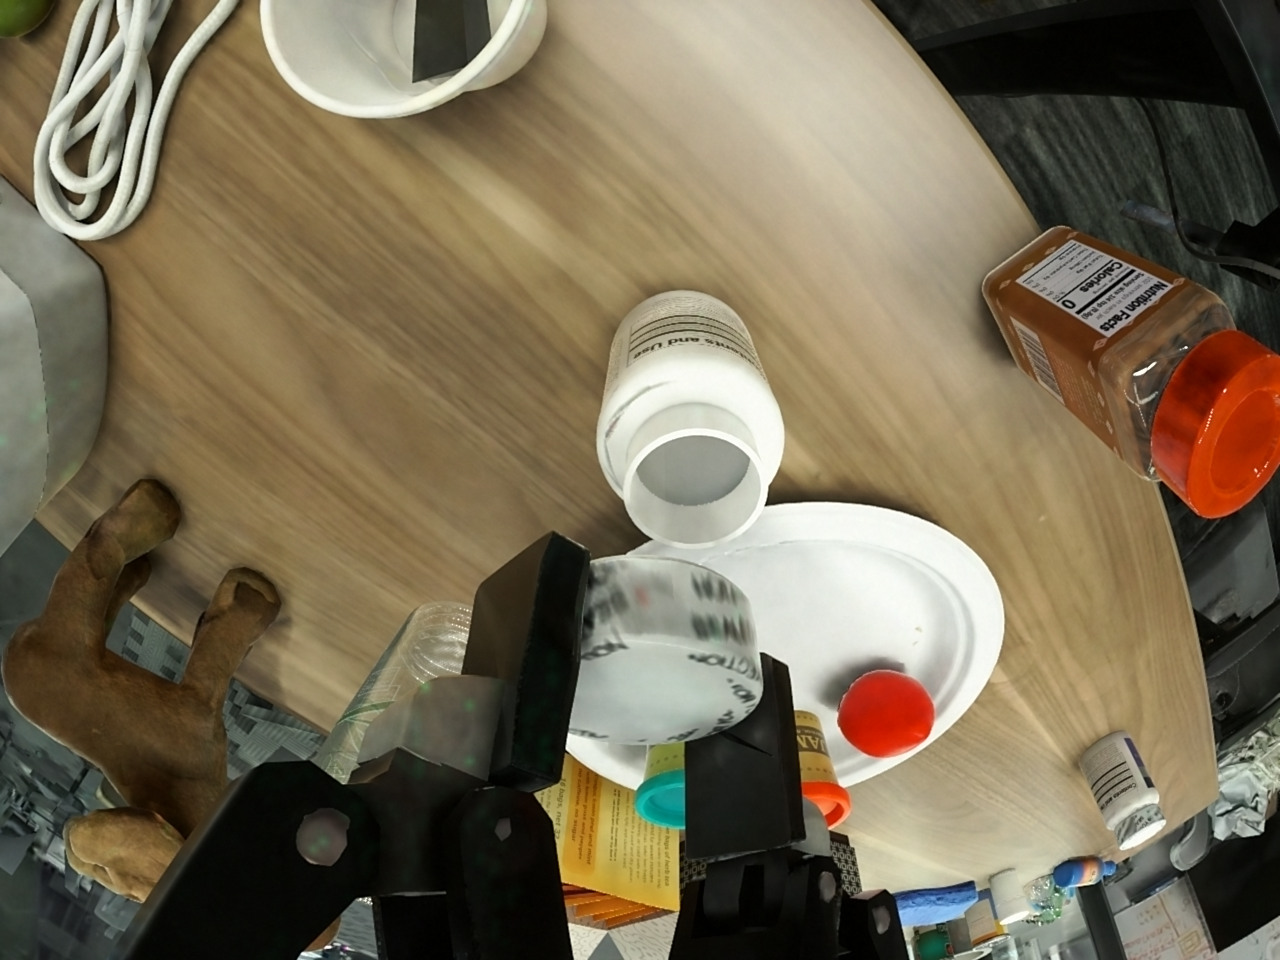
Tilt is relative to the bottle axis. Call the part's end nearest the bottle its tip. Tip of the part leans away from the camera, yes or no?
No
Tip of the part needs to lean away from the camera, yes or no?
Yes
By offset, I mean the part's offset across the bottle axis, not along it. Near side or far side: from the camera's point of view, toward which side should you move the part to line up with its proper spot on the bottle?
Near side
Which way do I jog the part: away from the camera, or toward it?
toward
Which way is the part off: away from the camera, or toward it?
away
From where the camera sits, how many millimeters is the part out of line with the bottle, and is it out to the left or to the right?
11.1 mm, to the left
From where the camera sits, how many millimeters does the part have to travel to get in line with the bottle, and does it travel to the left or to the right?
11.1 mm, to the right
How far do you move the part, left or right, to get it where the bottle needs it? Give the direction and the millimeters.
11.1 mm right
